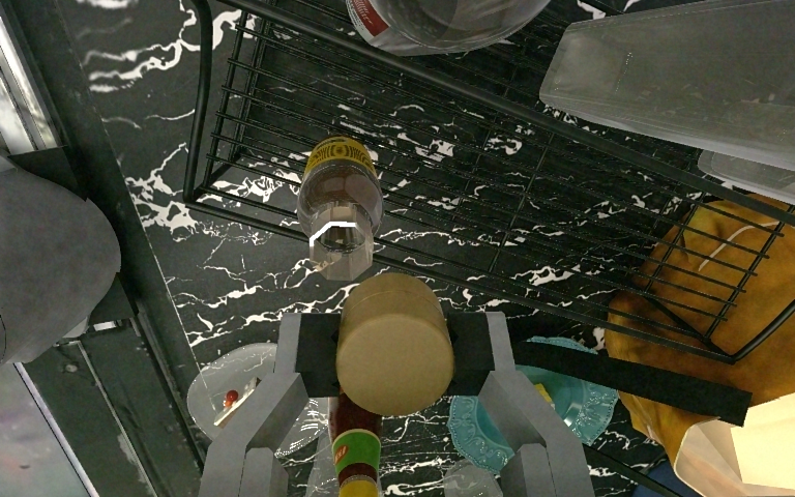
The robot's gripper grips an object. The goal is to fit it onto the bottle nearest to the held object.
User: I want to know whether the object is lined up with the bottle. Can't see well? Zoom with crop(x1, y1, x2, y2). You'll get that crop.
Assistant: crop(260, 180, 510, 430)
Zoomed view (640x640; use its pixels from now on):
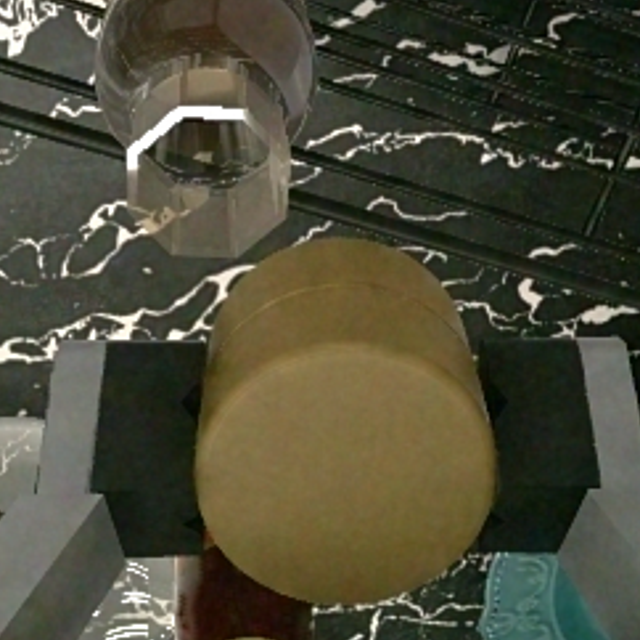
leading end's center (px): (337, 354)
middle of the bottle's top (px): (208, 184)
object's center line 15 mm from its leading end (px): (342, 421)
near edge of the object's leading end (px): (326, 235)
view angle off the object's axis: 27°
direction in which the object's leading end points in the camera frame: [-0.05, -0.32, 0.95]
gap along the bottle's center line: 36.5 mm
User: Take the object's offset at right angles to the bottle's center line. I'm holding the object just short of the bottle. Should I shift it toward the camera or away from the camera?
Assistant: I should shift it toward the camera.
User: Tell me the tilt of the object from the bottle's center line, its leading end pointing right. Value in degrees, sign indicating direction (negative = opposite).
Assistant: +4
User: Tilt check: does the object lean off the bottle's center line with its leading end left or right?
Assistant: right
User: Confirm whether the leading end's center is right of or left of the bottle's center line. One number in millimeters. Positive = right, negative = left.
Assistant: +13.7
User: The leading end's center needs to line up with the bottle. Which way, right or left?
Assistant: left
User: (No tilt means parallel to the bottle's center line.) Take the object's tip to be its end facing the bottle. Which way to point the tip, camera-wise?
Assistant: Toward the camera.
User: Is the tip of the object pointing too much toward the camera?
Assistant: No
